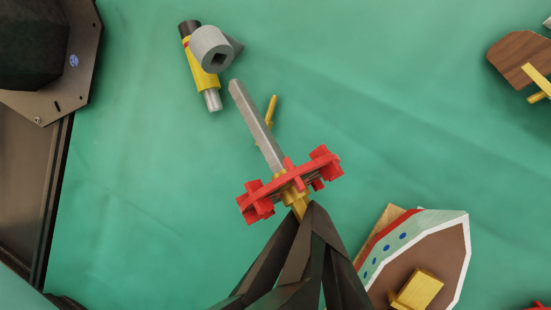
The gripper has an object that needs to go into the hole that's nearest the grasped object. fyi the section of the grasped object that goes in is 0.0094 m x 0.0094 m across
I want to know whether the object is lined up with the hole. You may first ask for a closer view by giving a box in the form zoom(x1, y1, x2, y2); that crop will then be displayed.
zoom(190, 30, 290, 130)
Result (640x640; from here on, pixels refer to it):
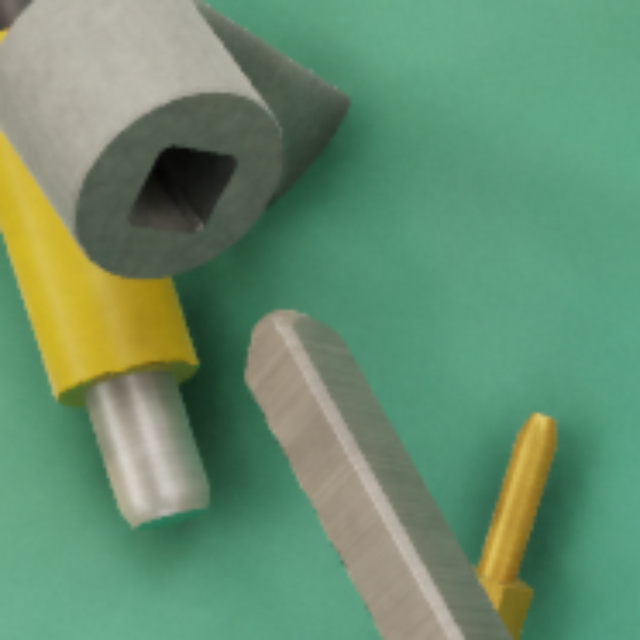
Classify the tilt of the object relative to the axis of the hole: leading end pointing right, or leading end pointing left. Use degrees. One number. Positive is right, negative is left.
5
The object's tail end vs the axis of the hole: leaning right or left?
left
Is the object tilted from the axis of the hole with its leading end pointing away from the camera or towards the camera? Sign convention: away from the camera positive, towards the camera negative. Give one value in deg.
4
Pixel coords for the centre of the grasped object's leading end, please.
[277, 328]
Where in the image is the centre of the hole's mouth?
[182, 191]
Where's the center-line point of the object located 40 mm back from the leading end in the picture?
[431, 610]
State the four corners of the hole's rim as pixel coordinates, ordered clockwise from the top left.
[163, 144], [242, 157], [200, 234], [122, 225]
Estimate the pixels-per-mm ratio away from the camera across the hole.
5.9
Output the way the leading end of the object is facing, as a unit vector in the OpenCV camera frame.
[-0.46, -0.84, 0.29]
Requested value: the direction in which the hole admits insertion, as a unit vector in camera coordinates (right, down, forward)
[-0.55, -0.80, 0.22]
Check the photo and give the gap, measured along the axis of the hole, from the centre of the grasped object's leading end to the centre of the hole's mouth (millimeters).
20 mm
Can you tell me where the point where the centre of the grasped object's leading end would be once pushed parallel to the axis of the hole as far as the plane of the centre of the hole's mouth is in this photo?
[187, 200]
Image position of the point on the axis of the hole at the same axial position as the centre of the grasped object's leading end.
[272, 320]
